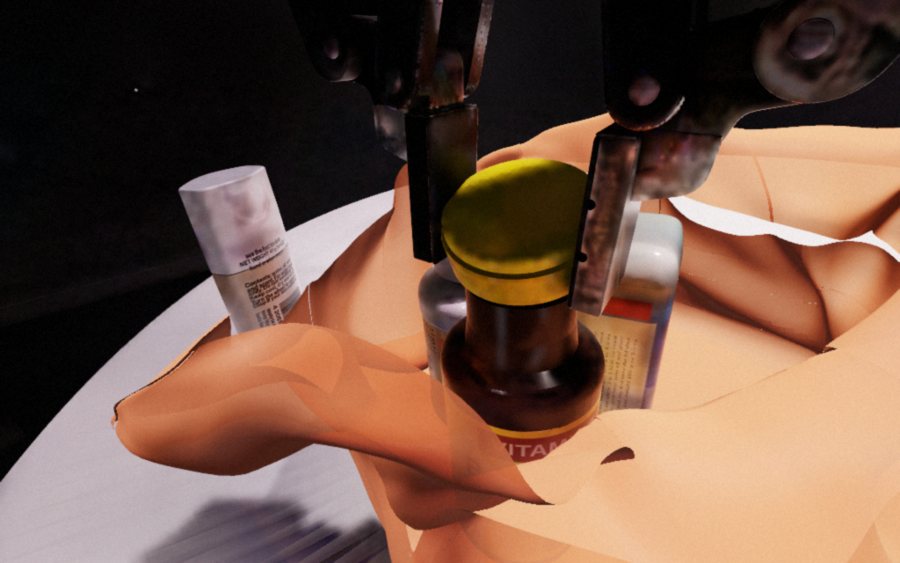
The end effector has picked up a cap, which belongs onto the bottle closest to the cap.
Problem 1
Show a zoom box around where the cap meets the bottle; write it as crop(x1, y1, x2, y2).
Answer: crop(410, 110, 640, 340)
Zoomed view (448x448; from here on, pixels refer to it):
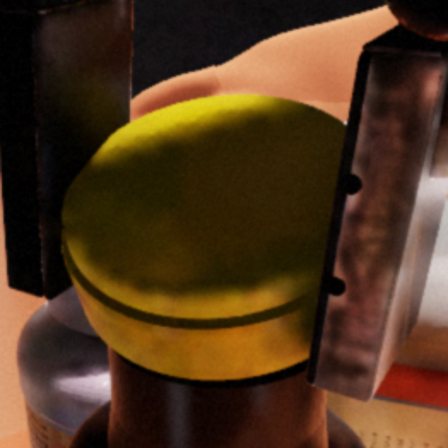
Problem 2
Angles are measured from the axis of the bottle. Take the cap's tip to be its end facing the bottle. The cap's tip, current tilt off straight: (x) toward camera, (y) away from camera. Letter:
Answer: y
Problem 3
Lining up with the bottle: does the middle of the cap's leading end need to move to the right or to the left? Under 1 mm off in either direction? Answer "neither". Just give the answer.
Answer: neither
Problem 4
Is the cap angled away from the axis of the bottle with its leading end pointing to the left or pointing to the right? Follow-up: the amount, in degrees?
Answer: Right, 6°
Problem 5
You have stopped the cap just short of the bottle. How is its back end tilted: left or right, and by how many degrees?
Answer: Left, 6°
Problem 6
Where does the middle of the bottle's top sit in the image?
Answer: (217, 327)
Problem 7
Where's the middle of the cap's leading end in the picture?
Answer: (221, 263)
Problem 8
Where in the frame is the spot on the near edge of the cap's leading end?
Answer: (225, 380)
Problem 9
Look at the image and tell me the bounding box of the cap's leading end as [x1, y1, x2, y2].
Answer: [80, 170, 376, 380]
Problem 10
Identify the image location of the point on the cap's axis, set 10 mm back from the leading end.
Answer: (215, 207)
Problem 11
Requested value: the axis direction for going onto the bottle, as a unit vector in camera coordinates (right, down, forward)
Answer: [0.07, 0.87, 0.49]
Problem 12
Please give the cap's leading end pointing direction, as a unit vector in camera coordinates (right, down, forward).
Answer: [0.22, 0.64, 0.73]
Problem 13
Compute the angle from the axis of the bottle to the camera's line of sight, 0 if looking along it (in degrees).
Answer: 61°
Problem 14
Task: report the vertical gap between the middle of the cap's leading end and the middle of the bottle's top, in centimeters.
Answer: 0.99 cm
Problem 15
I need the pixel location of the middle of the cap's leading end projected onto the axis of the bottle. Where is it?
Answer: (218, 264)
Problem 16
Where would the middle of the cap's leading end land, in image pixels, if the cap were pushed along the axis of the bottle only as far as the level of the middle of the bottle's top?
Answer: (220, 326)
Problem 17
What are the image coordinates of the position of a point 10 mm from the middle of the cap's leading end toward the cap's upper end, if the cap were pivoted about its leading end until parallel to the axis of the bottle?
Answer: (223, 193)
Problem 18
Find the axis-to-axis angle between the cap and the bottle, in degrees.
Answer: 21°
